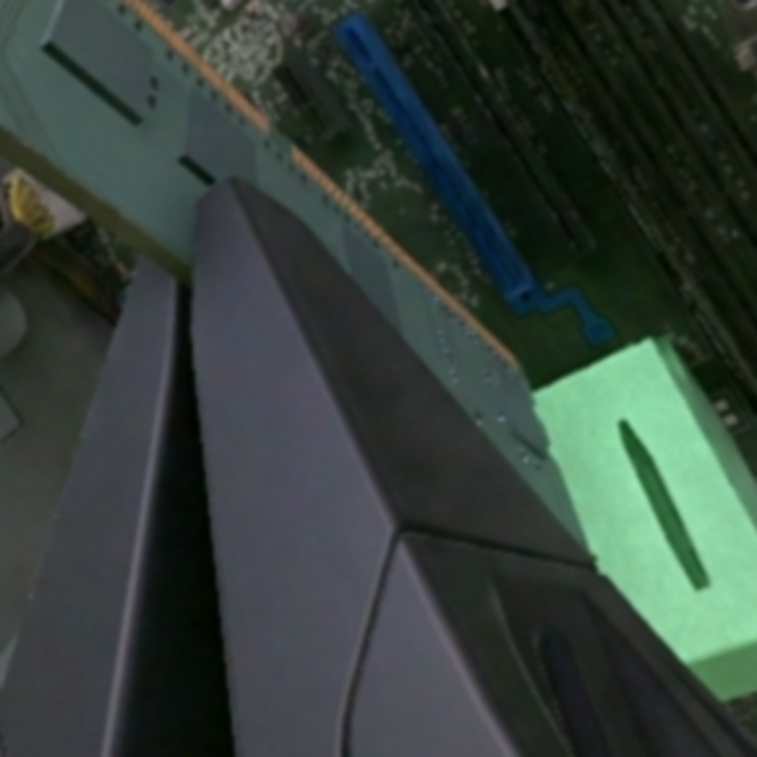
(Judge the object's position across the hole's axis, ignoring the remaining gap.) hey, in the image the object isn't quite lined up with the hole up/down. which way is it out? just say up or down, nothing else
down

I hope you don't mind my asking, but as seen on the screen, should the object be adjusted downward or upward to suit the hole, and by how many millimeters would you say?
Upward, 7.4 mm

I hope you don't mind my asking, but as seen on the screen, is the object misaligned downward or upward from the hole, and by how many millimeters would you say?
Downward, 7.4 mm

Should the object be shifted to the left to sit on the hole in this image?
No
